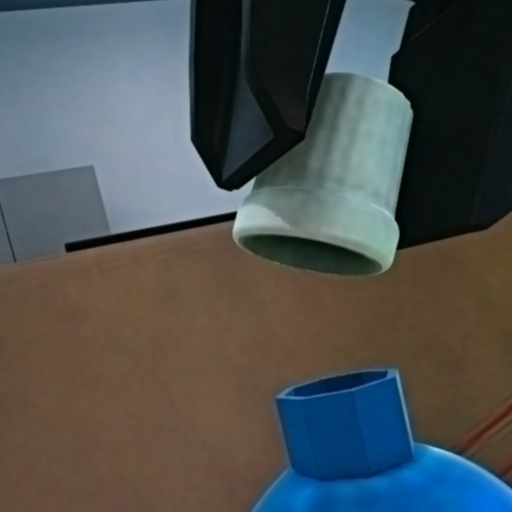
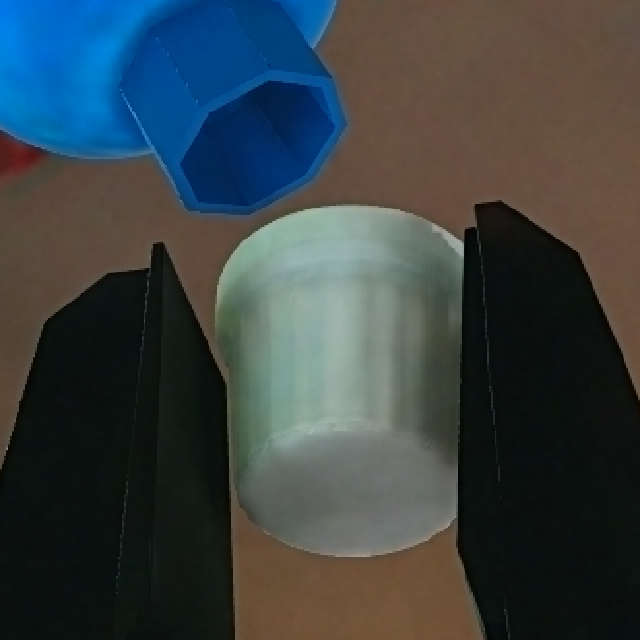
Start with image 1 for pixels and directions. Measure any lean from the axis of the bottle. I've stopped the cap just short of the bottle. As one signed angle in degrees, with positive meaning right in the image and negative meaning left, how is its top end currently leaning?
27°
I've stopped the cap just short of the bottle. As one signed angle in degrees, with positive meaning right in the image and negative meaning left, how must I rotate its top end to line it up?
-27°
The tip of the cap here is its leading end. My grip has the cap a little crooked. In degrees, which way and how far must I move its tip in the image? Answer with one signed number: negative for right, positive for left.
-27°
